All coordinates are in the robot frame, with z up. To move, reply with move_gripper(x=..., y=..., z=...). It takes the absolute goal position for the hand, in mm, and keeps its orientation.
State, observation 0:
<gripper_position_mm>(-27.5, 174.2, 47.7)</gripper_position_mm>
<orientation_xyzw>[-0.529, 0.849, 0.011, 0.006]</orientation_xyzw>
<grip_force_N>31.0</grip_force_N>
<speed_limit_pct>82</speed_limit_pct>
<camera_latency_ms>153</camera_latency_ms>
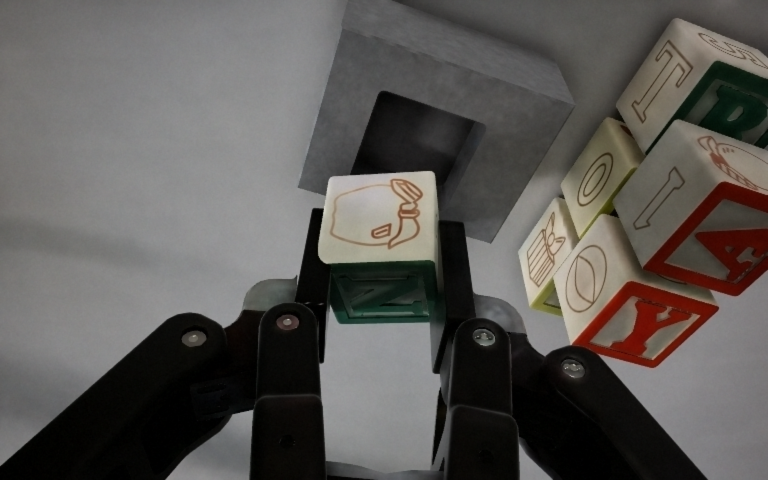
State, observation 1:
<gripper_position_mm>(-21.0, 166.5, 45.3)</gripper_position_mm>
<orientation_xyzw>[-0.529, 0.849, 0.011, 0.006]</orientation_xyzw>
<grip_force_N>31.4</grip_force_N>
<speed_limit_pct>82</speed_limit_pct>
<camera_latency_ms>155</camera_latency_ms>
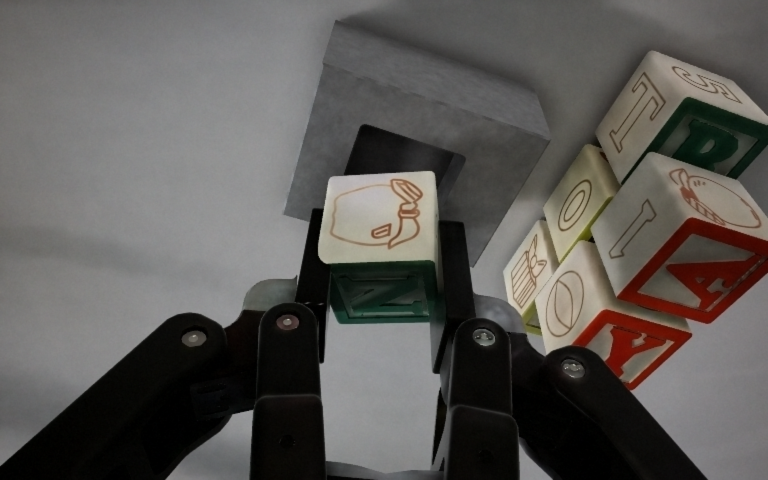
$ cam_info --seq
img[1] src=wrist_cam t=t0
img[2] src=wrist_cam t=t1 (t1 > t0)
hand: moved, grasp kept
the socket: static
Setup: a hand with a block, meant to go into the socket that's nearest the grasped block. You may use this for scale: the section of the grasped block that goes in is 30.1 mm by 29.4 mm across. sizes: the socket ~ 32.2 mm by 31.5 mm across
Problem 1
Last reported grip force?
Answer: 31.4 N
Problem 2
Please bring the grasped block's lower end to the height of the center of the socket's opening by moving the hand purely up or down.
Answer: move_gripper(x=-21.0, y=166.5, z=40.2)
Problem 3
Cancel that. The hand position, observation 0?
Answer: (-27.5, 174.2, 47.7)
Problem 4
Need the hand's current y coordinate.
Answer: 166.5
